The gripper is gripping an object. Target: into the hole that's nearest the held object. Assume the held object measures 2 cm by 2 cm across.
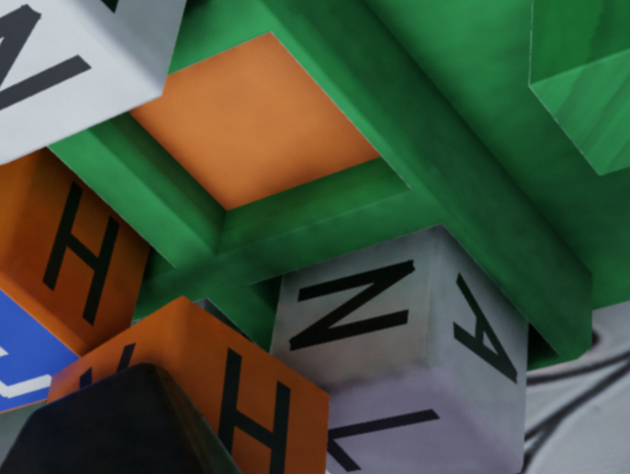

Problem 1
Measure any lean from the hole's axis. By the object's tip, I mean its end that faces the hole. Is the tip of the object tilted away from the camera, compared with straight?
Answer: Yes
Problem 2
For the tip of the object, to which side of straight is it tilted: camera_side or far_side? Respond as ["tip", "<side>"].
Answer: ["tip", "far_side"]
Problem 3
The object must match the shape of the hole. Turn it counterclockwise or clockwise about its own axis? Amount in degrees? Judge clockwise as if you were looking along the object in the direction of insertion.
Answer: Clockwise, 11°
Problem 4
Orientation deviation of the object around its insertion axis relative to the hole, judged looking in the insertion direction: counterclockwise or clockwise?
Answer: counterclockwise
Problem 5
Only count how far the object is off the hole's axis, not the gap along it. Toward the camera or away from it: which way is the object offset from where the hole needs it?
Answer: Away
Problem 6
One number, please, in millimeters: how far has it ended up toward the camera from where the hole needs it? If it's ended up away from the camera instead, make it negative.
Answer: -14.1 mm
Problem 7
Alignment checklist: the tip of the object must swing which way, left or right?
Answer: right
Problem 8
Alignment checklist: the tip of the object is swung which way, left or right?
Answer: left
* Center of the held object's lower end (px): (190, 381)
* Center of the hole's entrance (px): (241, 153)
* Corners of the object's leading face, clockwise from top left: (47, 371), (183, 286), (337, 391), (196, 464)
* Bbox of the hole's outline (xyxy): [76, 34, 408, 254]
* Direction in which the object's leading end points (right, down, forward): [0.14, -0.69, 0.71]
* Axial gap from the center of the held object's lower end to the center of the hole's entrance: 17.7 mm
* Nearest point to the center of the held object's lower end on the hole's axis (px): (211, 297)
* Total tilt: 5°
